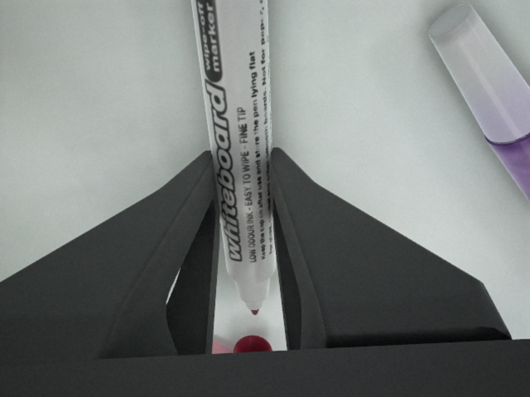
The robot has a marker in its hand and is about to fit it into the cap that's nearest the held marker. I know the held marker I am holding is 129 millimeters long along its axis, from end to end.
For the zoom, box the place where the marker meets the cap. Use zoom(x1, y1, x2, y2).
zoom(200, 240, 340, 380)
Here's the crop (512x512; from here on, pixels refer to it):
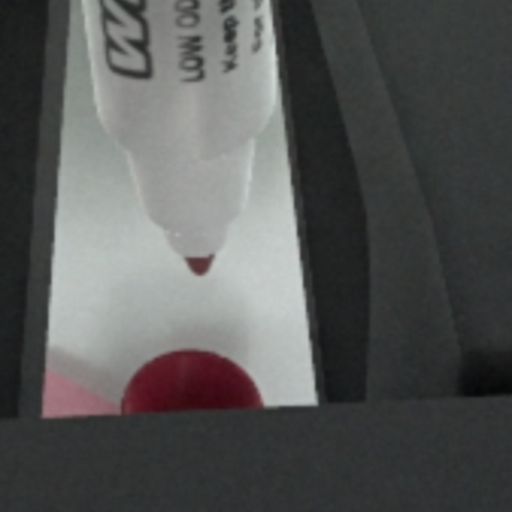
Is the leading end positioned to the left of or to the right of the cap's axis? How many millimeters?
0.2 mm left
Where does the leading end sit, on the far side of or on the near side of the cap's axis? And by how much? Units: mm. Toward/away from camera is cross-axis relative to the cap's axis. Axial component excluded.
2.0 mm to the far side
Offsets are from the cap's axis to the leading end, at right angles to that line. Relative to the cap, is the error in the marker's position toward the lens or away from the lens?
Away from the lens
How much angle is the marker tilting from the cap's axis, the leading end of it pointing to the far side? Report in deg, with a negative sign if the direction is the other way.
1.4
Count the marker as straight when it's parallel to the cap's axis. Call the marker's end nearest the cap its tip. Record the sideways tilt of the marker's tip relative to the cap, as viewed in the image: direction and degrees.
Right, 5.7°
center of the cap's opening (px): (192, 408)
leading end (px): (200, 274)
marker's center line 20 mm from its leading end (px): (189, 136)
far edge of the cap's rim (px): (196, 354)
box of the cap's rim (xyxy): [129, 355, 255, 467]
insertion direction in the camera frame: [-0.06, 0.82, 0.57]
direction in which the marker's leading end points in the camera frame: [0.04, 0.81, 0.58]
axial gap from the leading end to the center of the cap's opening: 19.7 mm
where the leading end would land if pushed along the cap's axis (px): (191, 392)
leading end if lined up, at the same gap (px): (201, 290)
